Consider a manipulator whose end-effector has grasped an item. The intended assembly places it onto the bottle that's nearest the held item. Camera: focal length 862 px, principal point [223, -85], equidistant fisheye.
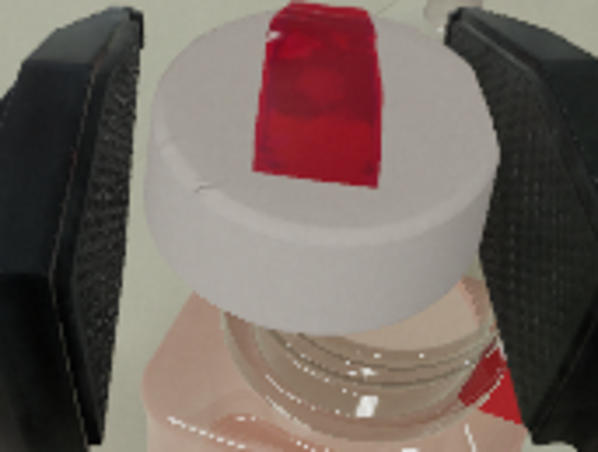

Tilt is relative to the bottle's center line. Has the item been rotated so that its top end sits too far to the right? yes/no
no
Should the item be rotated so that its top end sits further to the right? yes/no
yes
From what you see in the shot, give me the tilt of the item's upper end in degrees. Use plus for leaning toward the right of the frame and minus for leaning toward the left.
-1.6°
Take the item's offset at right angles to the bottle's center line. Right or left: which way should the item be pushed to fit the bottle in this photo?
It should be pushed to the right.
